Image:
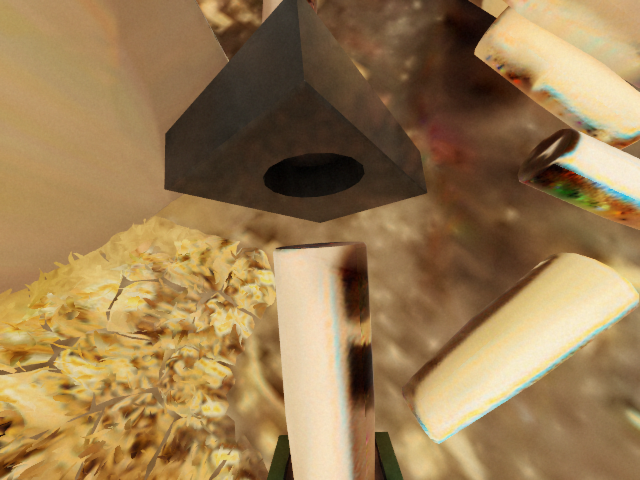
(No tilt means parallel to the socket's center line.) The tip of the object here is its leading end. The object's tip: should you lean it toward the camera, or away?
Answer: away
